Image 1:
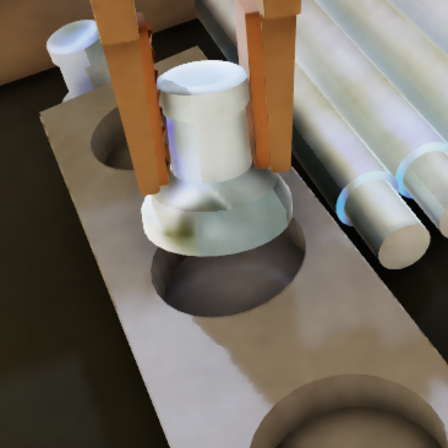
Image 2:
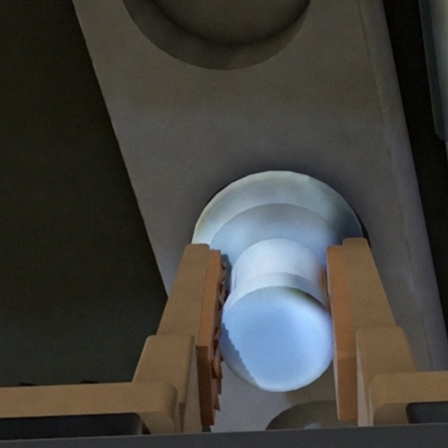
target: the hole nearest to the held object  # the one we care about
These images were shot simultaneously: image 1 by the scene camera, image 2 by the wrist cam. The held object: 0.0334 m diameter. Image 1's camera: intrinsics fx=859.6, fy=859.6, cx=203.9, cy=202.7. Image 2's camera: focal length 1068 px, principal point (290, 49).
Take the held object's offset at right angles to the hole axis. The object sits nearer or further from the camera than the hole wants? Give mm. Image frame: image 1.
Further, 4.8 mm.
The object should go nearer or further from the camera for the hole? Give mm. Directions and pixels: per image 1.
Nearer, 4.8 mm.
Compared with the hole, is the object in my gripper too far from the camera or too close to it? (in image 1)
It's too far from the camera.
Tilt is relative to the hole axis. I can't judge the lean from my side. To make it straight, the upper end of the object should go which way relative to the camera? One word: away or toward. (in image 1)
toward
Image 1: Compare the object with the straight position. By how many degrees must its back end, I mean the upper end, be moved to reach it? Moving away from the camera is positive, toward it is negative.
-12°
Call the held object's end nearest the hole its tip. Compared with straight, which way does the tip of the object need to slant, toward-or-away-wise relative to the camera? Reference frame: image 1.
Away from the camera
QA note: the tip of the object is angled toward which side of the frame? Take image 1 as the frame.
Left
